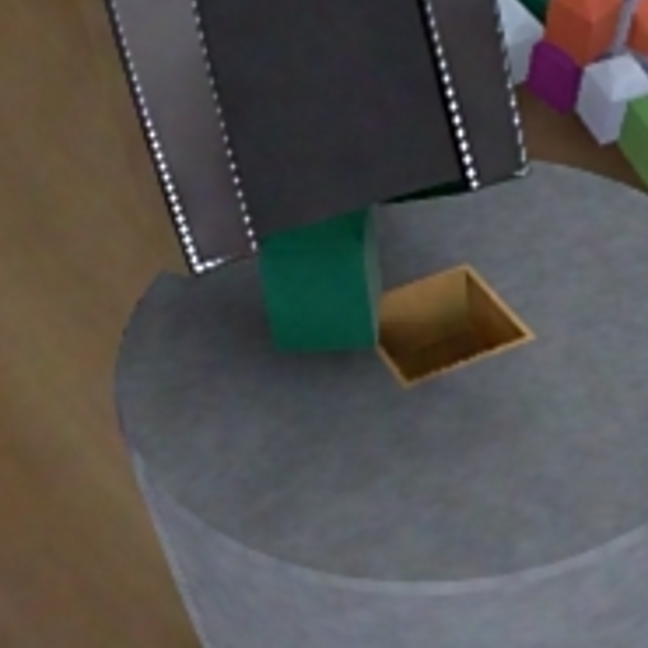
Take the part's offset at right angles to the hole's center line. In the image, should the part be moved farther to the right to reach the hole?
Yes
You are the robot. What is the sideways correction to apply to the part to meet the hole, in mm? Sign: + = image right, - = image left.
+8.7 mm
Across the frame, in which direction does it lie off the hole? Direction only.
left
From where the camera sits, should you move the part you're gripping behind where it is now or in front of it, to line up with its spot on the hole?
Behind
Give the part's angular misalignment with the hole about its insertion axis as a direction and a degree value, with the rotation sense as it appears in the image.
clockwise 28 deg
